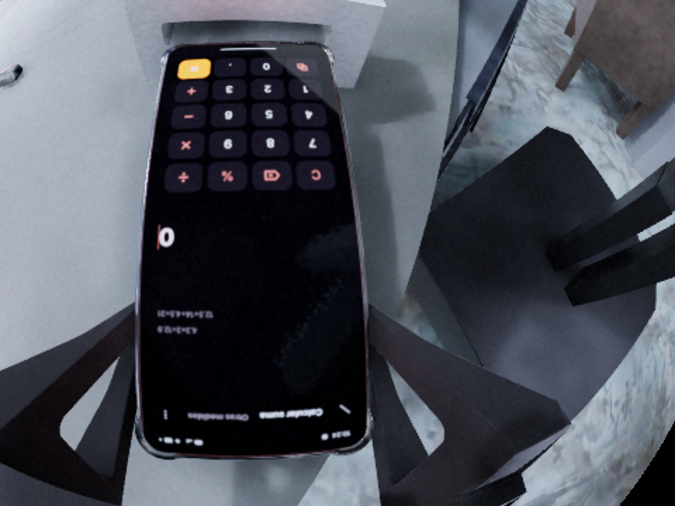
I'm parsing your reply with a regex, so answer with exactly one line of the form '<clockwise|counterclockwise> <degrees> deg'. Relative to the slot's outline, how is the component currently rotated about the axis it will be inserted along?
counterclockwise 3 deg

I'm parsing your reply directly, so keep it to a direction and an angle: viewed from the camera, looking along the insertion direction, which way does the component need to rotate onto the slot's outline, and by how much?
clockwise 3°

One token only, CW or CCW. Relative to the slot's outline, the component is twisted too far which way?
CCW

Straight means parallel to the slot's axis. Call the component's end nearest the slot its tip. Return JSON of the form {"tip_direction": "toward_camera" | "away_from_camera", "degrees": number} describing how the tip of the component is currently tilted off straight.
{"tip_direction": "toward_camera", "degrees": 4}

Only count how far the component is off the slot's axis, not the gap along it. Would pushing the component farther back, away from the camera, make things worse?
Yes

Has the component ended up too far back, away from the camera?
Yes

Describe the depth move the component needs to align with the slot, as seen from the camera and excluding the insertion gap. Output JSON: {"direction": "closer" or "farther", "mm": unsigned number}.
{"direction": "closer", "mm": 2}
